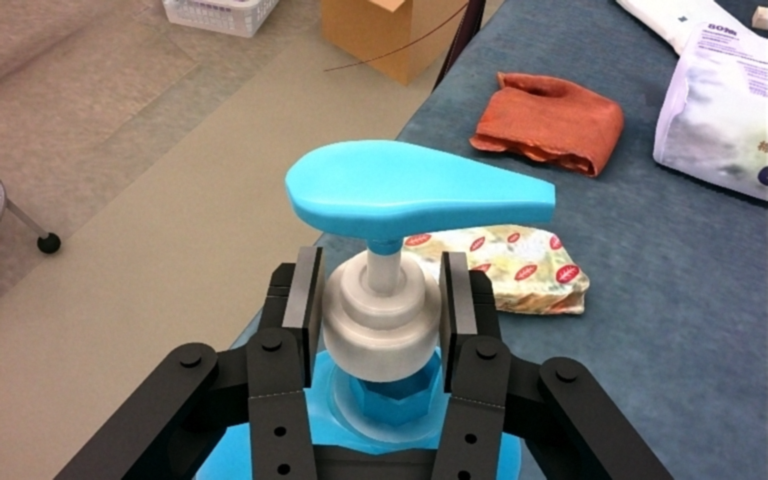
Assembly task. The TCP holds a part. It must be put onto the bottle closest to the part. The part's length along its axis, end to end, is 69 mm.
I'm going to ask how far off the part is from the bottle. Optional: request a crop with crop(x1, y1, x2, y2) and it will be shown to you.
crop(220, 110, 590, 480)
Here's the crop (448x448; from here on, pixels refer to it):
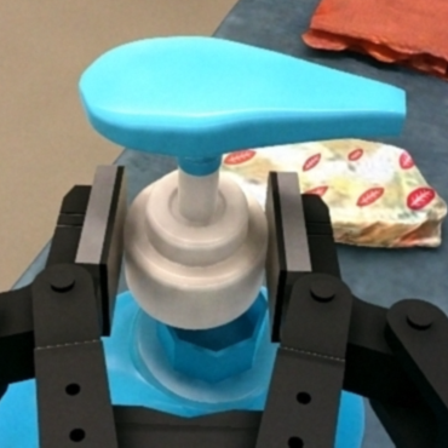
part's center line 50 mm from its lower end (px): [200, 137]

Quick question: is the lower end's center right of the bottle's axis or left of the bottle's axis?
left
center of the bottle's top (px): [213, 305]

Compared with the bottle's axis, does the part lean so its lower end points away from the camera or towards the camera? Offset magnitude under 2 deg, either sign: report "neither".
neither
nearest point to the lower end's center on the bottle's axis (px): [216, 275]
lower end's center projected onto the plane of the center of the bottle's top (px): [192, 297]
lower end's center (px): [194, 267]

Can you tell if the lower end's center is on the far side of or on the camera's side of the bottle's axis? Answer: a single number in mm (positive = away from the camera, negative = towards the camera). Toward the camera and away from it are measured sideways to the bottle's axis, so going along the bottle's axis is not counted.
1.9
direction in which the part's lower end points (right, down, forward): [-0.03, 0.65, 0.76]
